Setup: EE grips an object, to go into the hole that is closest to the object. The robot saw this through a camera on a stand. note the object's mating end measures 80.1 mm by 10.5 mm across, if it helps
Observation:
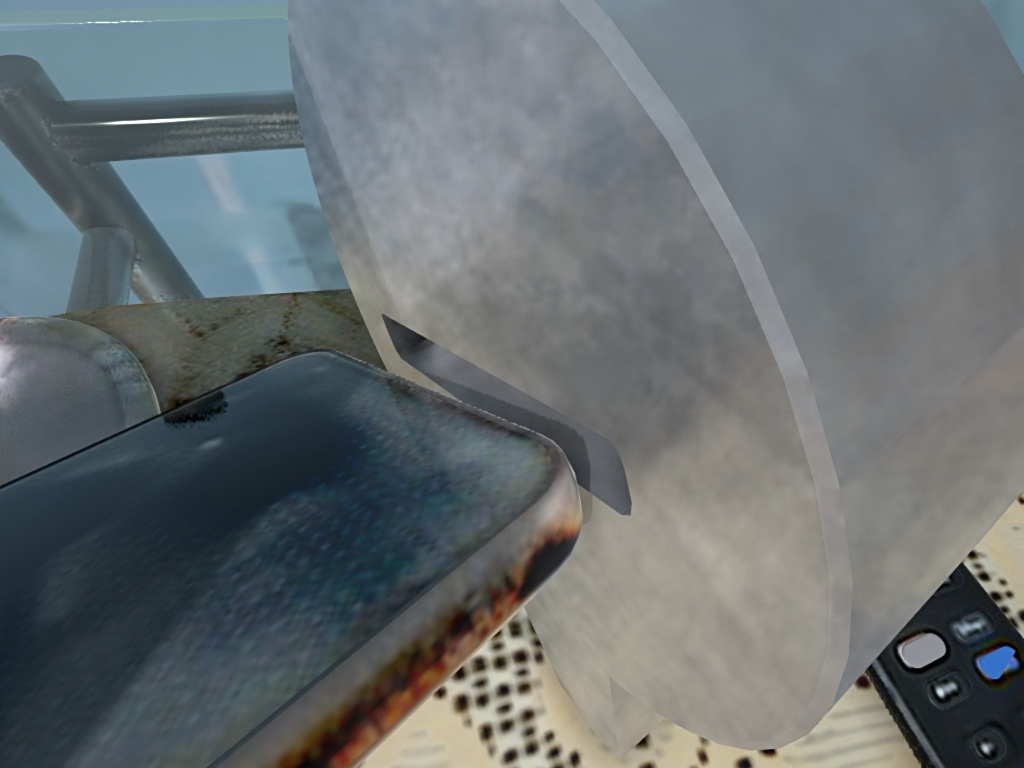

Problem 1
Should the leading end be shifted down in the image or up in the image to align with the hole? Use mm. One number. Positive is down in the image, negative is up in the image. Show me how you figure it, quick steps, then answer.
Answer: Leading end at [424, 402], hole at [465, 383]
Gap along the axis ≈ 7.8 mm
Pushed straight in, it lands at [464, 381]
Its miss has a component of 1.9 px up in the image
Scale that way ≈ 5.81 px/mm
Offset = 1.9 / 5.81 = 0.3 mm
=> 0.3

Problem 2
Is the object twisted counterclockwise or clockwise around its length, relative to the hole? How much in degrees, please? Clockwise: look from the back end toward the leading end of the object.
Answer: clockwise, 1°

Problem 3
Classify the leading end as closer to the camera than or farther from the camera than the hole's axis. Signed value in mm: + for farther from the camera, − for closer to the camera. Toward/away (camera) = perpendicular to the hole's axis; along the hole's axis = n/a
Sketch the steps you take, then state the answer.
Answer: Leading end at [424, 402], hole at [465, 383]
Gap along the axis ≈ 7.8 mm
Pushed straight in, it lands at [464, 381]
Its miss has a component of 0.2 px closer to the camera
Scale that way ≈ 1.67 px/mm
Offset = 0.2 / 1.67 = 0.1 mm
=> -0.1

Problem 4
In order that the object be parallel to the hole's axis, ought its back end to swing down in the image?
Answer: no

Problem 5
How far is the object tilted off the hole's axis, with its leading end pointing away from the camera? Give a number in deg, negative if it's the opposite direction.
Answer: 10

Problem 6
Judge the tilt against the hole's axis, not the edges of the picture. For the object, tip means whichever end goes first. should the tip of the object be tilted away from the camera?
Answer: no

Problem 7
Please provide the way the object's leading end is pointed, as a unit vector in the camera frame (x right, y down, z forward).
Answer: [0.72, -0.46, 0.52]

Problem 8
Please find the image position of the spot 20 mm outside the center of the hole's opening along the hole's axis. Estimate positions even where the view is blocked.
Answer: [358, 440]

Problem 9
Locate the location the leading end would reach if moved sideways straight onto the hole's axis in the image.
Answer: [425, 404]
